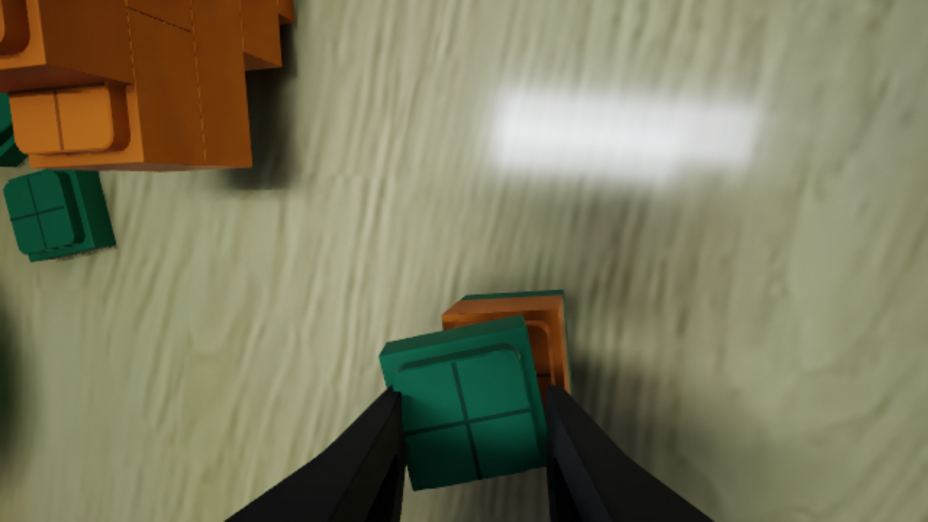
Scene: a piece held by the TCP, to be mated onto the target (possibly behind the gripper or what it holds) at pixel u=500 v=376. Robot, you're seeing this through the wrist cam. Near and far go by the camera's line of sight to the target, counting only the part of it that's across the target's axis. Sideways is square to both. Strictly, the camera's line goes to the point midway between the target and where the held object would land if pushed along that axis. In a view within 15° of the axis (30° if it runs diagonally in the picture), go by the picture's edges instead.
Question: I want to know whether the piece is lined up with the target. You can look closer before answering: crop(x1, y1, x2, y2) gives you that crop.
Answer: crop(310, 230, 570, 490)
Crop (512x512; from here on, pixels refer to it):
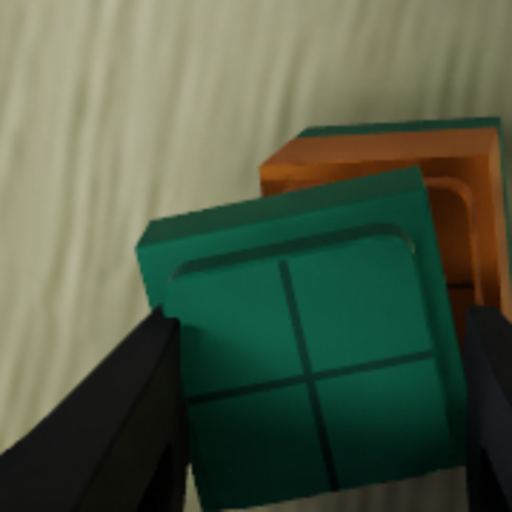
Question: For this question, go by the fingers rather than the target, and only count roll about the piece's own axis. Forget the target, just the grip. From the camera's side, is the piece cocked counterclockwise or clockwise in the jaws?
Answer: counterclockwise
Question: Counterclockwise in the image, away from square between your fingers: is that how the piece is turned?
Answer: Yes
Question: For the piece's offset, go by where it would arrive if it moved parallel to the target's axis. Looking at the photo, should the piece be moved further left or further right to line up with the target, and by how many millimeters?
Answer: Further right, 5 mm
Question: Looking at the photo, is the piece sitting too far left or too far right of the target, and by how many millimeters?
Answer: Too far left, 5 mm
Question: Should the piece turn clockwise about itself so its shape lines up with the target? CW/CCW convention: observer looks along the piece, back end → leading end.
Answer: yes
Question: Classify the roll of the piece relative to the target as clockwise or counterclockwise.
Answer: counterclockwise
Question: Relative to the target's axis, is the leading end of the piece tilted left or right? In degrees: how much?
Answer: left, 11°
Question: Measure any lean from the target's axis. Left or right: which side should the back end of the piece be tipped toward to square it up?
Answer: Left
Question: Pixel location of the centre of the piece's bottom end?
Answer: (312, 321)
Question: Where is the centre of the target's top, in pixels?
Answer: (375, 287)
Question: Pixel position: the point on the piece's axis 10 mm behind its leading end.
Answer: (310, 359)
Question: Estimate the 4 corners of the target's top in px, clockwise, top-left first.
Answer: (267, 191), (469, 183), (486, 385), (287, 384)
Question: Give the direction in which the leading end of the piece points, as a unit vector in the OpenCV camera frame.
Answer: [0.03, -0.16, 0.99]
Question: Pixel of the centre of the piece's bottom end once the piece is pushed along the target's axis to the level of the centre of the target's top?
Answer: (342, 272)
